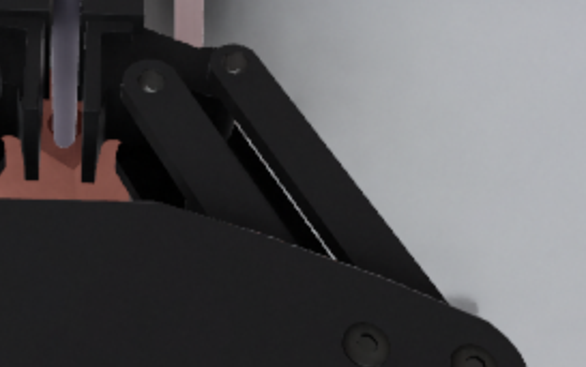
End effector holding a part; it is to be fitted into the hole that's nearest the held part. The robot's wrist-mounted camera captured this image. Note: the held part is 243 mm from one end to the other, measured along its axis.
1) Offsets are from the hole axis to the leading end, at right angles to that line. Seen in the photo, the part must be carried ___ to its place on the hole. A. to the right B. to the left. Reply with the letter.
A
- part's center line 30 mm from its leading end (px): [66, 24]
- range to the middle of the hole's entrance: 18.3 cm
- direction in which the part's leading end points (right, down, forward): [-0.05, 0.63, 0.78]
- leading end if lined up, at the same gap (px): [66, 115]
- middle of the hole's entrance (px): [67, 122]
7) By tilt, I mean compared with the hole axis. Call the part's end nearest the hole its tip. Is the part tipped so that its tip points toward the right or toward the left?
Its tip points toward the left.
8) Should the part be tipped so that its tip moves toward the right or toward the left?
Its tip should move toward the right.
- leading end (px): [64, 141]
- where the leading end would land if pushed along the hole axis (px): [64, 148]
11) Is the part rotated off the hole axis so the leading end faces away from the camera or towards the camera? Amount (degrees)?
0°
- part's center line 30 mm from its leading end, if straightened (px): [52, 23]
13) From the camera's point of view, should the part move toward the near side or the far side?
Toward the far side.
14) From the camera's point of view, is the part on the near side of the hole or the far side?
The near side.
